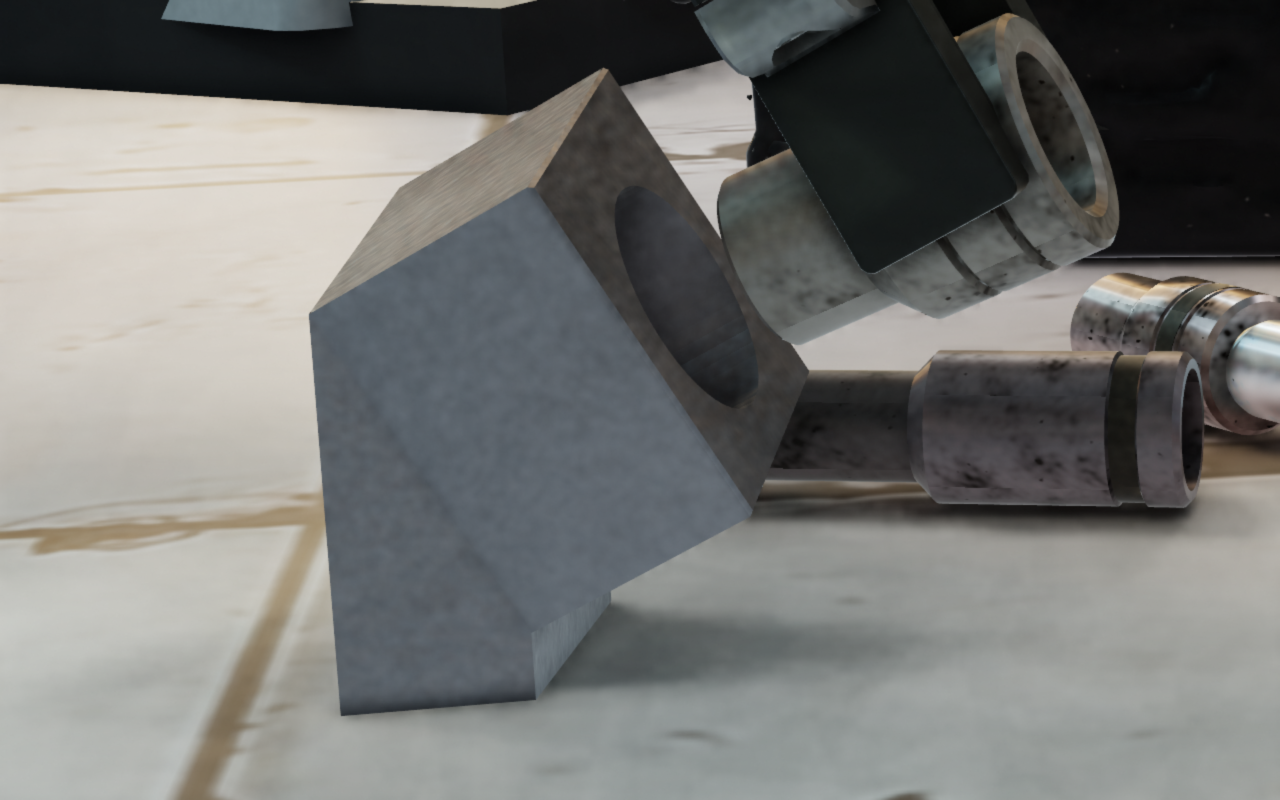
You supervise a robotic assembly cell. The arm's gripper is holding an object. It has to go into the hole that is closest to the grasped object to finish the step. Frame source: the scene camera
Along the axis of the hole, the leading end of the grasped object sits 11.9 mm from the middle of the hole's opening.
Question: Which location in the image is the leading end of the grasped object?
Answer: (761, 262)
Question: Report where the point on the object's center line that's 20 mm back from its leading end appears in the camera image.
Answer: (900, 200)
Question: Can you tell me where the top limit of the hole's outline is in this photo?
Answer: (626, 187)
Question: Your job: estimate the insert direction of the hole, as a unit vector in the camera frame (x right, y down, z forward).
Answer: [-0.81, 0.45, 0.37]
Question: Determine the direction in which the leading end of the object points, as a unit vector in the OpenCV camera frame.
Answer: [-0.85, 0.37, 0.38]
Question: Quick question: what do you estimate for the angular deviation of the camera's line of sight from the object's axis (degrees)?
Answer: 70
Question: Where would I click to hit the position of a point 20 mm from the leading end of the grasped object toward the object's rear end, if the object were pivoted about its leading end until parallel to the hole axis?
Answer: (895, 187)
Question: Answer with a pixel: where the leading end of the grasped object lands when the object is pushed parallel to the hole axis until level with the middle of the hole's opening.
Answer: (684, 305)
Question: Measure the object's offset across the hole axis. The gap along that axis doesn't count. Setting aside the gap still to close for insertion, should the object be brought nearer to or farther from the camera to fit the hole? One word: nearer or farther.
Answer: farther
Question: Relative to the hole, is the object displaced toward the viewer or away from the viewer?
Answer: Toward the viewer
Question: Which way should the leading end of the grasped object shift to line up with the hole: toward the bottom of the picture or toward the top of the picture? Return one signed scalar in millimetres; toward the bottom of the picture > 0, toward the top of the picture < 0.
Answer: -0.8
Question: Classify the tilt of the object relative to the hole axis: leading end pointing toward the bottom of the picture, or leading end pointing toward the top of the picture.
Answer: Up
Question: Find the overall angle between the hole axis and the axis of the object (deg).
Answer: 5
